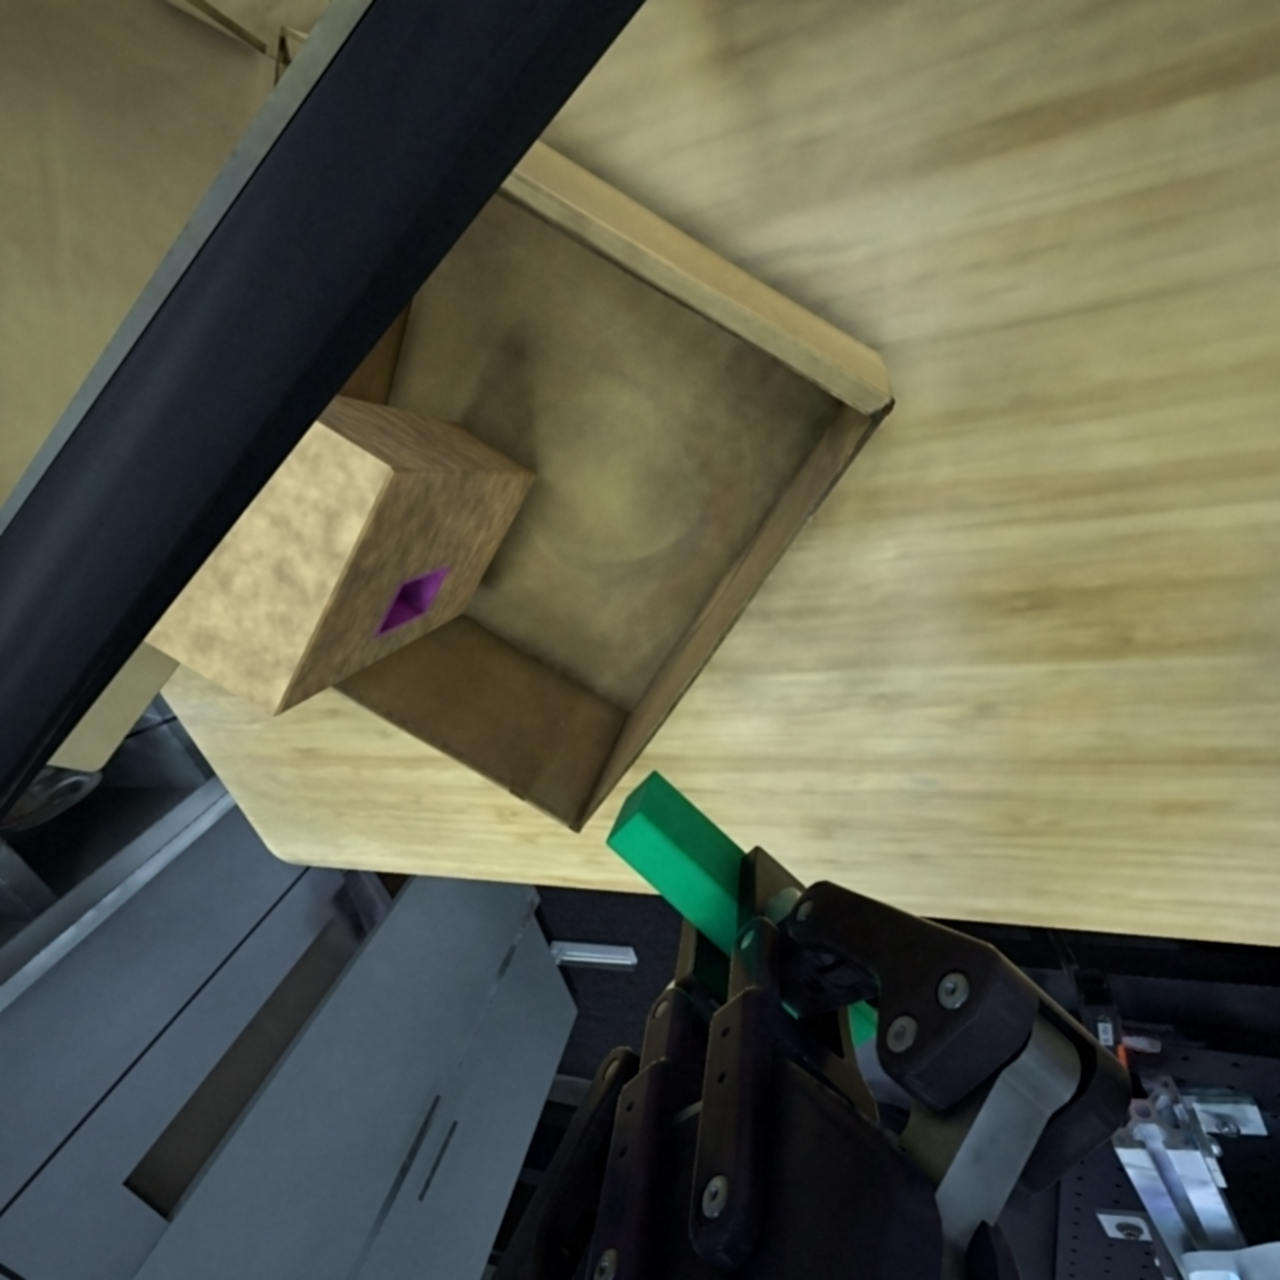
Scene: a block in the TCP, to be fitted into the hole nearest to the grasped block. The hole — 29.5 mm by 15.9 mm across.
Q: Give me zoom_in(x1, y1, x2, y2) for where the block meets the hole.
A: zoom_in(100, 480, 720, 1100)
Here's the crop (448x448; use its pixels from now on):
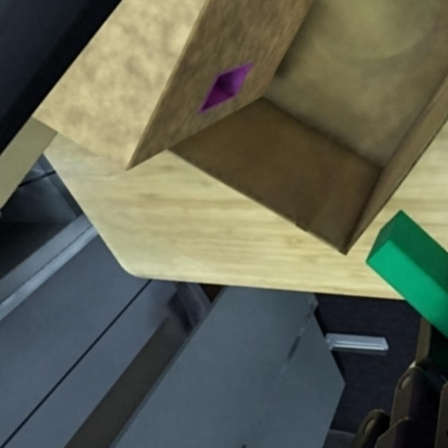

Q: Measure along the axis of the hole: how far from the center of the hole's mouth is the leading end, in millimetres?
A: 85.3 mm

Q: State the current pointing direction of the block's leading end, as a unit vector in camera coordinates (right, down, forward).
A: [-0.74, -0.68, -0.01]

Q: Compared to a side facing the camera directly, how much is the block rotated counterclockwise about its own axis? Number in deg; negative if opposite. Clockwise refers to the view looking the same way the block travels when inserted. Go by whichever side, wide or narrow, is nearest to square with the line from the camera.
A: 28

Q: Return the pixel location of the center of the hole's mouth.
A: [227, 86]

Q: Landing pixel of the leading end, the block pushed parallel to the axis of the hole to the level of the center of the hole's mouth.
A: [202, 124]

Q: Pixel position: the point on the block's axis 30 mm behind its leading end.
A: [437, 283]

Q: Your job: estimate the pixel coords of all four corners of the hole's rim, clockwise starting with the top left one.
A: [219, 75], [250, 64], [234, 95], [201, 111]

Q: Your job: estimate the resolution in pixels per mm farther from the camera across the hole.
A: 0.7

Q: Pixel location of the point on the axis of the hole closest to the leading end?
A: [406, 195]

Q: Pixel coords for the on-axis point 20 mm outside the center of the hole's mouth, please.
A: [270, 112]

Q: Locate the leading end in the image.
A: [383, 233]

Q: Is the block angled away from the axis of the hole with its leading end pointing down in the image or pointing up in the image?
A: Up

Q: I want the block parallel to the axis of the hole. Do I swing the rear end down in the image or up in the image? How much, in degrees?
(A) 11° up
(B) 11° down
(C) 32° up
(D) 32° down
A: A

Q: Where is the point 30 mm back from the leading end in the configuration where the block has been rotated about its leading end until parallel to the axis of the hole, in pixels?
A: [445, 271]
